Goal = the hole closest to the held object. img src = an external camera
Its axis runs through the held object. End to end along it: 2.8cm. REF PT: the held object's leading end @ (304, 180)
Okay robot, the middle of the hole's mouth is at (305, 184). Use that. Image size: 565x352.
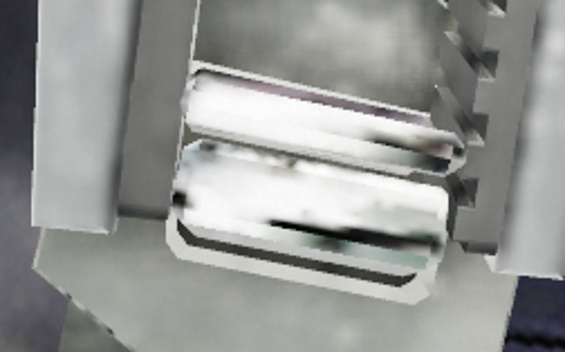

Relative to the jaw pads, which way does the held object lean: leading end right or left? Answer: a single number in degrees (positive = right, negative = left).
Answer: 3
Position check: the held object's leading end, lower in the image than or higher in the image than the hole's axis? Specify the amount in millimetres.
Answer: 0 mm
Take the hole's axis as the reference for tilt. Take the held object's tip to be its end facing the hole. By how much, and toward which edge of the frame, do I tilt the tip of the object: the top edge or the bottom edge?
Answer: 6° toward the top edge
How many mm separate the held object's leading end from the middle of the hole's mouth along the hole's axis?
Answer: Can't tell exactly when looking along the axis: about 0 to 14 mm. A look from the side would help.
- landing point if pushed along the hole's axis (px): (304, 179)
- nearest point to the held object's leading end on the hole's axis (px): (306, 185)
